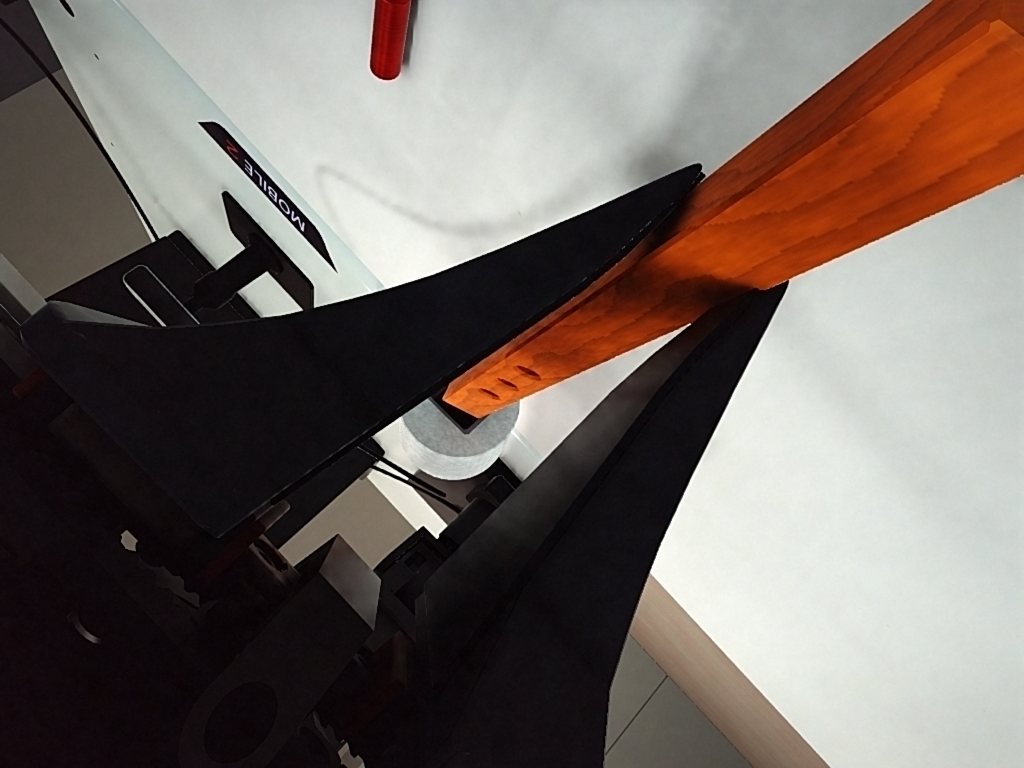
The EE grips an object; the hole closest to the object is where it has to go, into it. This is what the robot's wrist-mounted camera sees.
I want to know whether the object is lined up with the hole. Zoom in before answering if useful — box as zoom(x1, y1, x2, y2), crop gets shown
zoom(370, 310, 570, 510)
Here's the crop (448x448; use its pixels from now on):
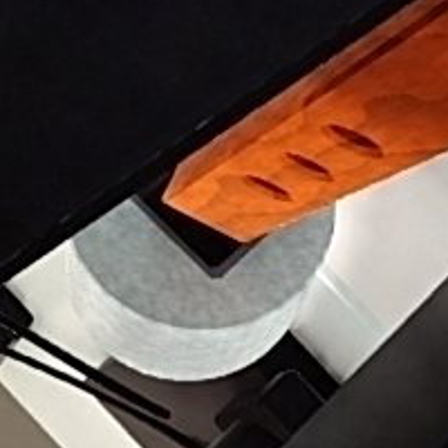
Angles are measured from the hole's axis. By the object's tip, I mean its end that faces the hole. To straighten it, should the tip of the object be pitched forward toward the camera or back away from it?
The tip should be pitched forward toward the camera.
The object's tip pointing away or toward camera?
away
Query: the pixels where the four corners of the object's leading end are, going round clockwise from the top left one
(185, 148), (269, 192), (245, 245), (159, 201)
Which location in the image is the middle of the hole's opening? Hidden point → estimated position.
(201, 198)
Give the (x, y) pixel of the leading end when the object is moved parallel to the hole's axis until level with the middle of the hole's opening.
(211, 212)
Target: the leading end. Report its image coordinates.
(215, 197)
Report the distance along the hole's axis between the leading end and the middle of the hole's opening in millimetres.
8 mm
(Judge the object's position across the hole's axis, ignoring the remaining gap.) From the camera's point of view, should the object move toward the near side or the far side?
Toward the far side.
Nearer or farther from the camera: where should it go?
farther
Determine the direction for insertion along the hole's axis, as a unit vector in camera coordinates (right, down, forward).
[-0.14, 0.34, 0.93]
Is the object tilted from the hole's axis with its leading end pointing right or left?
Left
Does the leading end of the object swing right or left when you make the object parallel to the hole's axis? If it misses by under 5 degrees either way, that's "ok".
Right
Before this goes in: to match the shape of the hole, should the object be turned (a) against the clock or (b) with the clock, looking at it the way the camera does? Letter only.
b
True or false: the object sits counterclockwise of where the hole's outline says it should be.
True.
